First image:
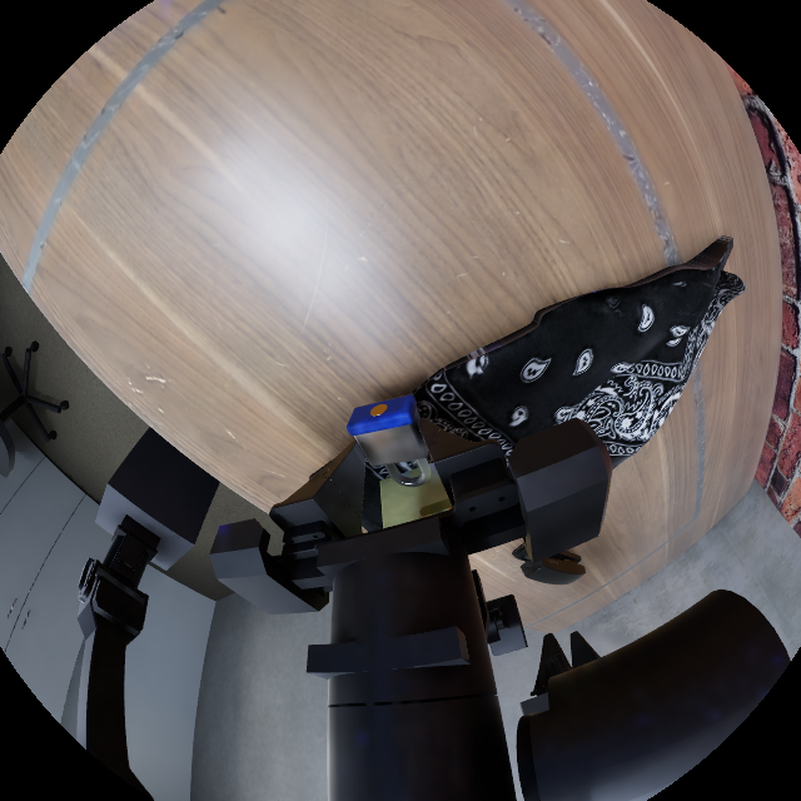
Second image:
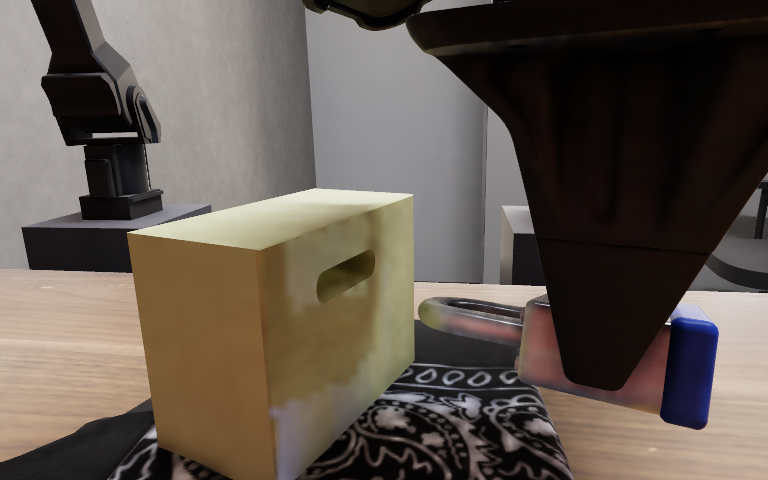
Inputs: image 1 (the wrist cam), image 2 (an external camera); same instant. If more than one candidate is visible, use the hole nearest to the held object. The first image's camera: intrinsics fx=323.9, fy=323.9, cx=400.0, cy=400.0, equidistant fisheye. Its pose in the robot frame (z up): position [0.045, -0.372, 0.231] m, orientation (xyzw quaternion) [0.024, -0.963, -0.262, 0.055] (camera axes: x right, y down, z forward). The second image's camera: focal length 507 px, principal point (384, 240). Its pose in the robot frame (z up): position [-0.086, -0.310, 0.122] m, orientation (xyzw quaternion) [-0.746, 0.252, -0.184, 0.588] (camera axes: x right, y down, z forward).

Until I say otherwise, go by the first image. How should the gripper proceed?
Turn the held object 14.5° counterclockwise, as seen from its back end. Shift the held object 8 mm right and 12 mm to the near side. Then guide it straight in.

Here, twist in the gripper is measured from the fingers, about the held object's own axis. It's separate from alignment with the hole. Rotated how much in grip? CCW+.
-12.2°
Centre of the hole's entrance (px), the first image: (439, 506)
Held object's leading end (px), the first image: (416, 485)
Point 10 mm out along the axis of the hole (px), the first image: (435, 498)
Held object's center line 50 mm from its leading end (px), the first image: (391, 435)
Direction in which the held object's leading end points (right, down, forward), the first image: [0.35, 0.79, 0.49]
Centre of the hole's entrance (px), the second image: (348, 274)
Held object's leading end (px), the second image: (421, 307)
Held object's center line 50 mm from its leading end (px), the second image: (607, 341)
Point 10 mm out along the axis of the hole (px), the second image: (379, 278)
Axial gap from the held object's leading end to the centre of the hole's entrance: 19 mm
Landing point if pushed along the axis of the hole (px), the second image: (366, 298)
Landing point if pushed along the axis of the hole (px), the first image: (424, 500)
